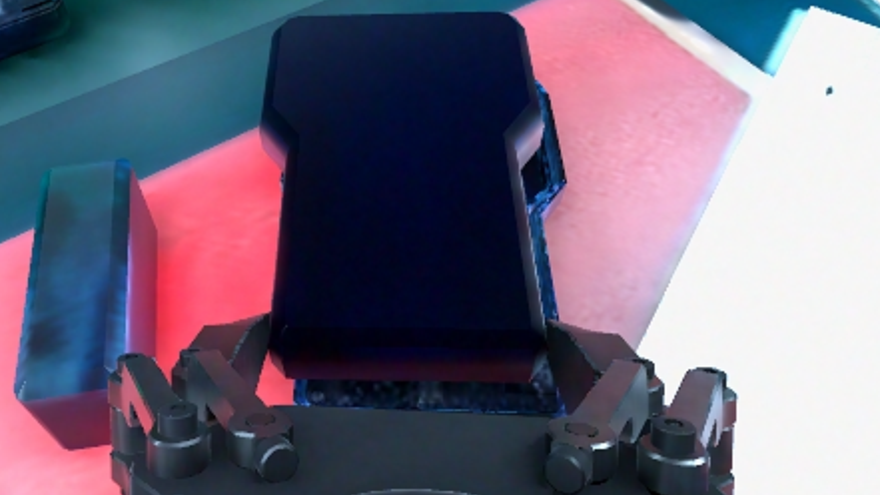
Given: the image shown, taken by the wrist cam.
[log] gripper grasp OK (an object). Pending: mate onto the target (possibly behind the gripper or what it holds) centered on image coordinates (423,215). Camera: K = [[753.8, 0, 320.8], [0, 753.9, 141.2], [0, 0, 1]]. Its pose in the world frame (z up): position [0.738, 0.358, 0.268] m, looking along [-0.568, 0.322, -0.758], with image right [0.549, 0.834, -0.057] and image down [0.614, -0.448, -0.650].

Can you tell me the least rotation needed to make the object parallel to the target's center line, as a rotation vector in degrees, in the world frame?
[-1, 0, 0]
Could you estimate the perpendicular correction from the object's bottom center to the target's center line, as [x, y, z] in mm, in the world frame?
[11.4, 2.0, 0.0]
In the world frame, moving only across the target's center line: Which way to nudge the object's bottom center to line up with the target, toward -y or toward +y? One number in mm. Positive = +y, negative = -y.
2.0
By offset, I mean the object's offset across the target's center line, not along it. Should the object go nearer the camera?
Yes
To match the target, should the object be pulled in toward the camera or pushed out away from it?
Pulled in
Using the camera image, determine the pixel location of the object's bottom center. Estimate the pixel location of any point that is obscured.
(400, 186)
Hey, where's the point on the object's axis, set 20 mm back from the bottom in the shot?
(400, 151)
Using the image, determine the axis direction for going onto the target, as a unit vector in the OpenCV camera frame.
[0.06, 0.65, 0.76]
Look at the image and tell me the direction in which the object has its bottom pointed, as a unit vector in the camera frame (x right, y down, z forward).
[0.07, 0.65, 0.76]
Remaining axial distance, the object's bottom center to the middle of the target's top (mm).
6.4 mm
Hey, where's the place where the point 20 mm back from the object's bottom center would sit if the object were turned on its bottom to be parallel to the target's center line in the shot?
(401, 150)
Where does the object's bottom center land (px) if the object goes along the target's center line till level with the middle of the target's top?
(399, 197)
